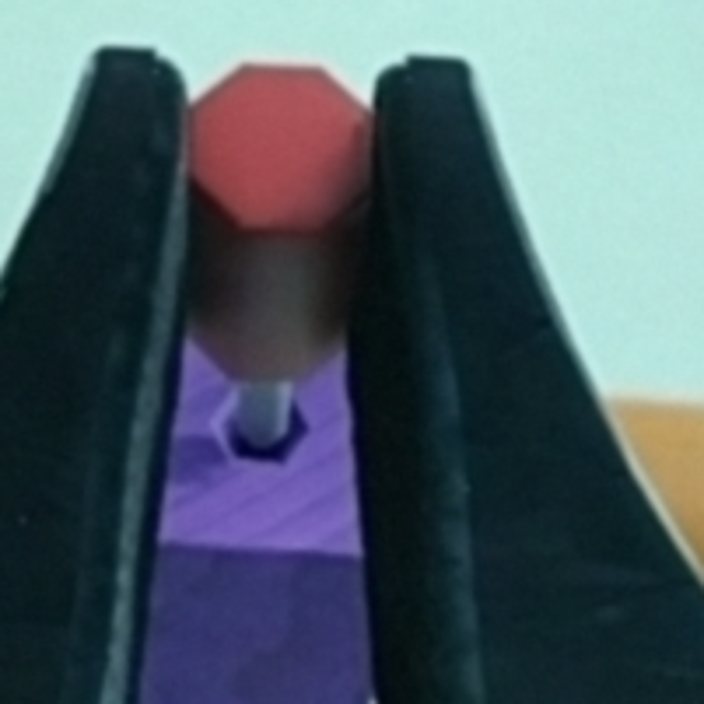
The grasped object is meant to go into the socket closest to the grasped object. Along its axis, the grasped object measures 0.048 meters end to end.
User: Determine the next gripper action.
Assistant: Swing the grasped object's top 4° further from the camera, pivoting on its bottom. Shift the grasped object 2 mm further from the camera. Then slide it straight in.
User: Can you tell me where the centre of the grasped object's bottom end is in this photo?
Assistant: (261, 435)
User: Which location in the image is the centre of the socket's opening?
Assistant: (258, 425)
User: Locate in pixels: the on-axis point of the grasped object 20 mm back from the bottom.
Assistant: (268, 329)
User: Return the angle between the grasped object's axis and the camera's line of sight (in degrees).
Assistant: 23
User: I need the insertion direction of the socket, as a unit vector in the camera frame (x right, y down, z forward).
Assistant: [-0.04, 0.57, 0.82]
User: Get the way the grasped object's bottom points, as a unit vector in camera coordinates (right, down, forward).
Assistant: [-0.03, 0.51, 0.86]
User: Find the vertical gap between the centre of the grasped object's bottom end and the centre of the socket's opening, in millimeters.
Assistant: 2
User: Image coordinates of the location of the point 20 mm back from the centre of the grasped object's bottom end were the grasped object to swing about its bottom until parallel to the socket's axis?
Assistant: (270, 312)
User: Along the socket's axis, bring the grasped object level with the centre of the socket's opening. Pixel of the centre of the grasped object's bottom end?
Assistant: (260, 445)
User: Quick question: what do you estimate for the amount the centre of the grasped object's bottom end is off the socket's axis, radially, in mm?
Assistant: 2
